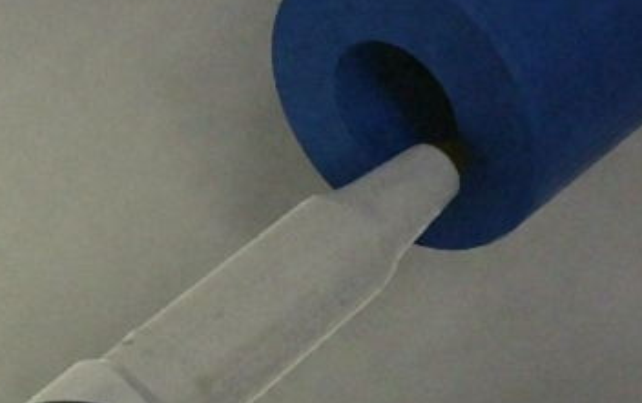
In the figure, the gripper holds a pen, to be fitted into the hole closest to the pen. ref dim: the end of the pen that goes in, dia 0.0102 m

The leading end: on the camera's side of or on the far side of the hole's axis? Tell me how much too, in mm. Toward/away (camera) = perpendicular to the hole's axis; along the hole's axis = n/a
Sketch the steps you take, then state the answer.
Leading end at (459, 149), hole at (393, 111)
Gap along the axis ≈ 0.1 mm
Pushed straight in, it lands at (460, 149)
Its miss has a component of 29.3 px towards the camera
Scale that way ≈ 9.3 px/mm
Offset = 29.3 / 9.3 = 3.2 mm
=> 3.2 mm to the camera's side

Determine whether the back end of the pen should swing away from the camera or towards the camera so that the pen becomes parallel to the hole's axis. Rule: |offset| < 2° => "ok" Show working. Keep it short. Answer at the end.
Leading end at (459, 149)
20 mm back along its center line: (256, 316)
If it were straight, that would be at (262, 302)
The difference has a component of 14.8 px away from the camera
At about 7.73 px/mm, that's 14.8 / 7.73 = 1.9 mm
Its back end leans asin(1.9 / 20) = 5° that way, so its leading end points towards the camera
=> towards

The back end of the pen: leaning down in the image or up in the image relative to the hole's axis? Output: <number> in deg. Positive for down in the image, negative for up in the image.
2
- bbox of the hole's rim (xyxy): [333, 40, 457, 178]
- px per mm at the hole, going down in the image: 13.8
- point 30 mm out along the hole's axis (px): (91, 335)
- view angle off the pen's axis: 56°
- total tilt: 6°
